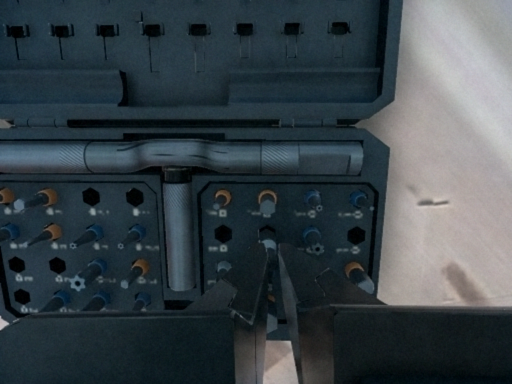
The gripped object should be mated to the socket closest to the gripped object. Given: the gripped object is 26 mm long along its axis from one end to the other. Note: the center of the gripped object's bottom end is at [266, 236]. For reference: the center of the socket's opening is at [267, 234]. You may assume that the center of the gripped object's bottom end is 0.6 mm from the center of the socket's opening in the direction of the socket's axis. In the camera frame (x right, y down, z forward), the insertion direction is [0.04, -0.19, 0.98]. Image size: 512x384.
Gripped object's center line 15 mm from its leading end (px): [269, 254]
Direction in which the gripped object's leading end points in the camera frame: [-0.03, -0.27, 0.96]
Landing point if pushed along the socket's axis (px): [266, 235]
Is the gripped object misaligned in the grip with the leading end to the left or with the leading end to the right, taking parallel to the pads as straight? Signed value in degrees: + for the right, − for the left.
-1
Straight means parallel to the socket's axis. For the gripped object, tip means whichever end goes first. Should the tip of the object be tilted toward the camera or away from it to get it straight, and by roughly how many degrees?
Away from the camera, 5°
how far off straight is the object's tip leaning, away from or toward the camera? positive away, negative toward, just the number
-5°
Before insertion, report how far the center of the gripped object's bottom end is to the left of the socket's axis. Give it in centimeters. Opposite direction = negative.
0.03
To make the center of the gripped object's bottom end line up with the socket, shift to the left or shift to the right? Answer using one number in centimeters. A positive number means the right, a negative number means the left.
0.03
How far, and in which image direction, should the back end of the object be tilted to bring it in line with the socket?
4° to the left
